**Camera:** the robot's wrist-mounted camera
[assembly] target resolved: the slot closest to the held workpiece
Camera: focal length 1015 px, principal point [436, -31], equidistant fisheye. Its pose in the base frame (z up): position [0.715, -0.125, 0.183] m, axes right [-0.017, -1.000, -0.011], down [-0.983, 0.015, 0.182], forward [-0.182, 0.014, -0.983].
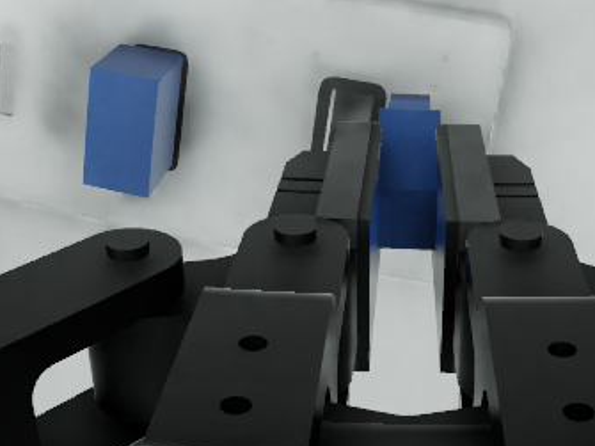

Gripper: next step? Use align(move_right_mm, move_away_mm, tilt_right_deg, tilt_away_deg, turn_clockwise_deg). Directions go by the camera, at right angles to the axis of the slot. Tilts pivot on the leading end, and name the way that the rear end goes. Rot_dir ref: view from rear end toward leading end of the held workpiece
align(-10.6, 6.0, -2, -4, 7)
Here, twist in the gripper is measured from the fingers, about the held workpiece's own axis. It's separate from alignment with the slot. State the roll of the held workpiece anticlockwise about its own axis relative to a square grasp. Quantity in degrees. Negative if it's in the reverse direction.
-1
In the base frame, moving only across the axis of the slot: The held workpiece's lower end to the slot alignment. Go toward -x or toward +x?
-x
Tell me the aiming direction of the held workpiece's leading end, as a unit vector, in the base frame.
[0.08, 0.03, -1.00]
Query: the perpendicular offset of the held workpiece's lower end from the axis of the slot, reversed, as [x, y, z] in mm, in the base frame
[-3.5, 11.6, 0.0]
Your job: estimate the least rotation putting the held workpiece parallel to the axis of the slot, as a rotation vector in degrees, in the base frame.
[-2, 4, 0]
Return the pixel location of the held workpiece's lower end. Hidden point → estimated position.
[408, 143]
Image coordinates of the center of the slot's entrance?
[345, 143]
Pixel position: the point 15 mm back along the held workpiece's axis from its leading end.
[407, 184]
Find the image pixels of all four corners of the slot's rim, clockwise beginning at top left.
[331, 88], [374, 95], [357, 196], [316, 189]
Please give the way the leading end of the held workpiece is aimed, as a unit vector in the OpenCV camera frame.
[-0.02, -0.26, 0.97]
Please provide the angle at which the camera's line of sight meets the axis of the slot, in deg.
21°
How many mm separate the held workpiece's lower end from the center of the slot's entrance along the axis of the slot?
9.7 mm
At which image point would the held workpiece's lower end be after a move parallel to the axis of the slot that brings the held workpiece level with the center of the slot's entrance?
[410, 124]
